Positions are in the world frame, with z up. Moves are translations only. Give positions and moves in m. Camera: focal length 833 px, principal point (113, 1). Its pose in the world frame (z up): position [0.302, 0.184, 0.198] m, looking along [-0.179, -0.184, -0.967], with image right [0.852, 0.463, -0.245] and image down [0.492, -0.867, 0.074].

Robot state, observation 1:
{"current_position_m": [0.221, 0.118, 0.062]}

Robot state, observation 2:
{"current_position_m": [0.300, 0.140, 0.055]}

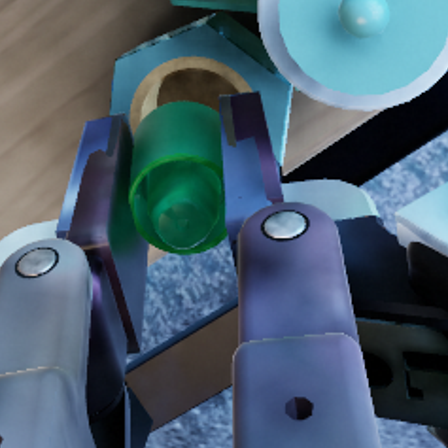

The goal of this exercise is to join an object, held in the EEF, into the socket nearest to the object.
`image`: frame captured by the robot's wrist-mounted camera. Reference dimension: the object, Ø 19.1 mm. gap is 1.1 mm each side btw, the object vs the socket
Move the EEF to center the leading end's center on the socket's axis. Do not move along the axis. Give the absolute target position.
[0.299, 0.142, 0.055]
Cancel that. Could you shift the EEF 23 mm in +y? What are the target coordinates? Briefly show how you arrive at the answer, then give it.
Now at [0.300, 0.140, 0.055]
Move by [0.000, 0.023, 0.000]
x: 0.300 + 0.000 = 0.300
y: 0.140 + 0.023 = 0.163
z: 0.055 + 0.000 = 0.055
Answer: [0.300, 0.163, 0.055]
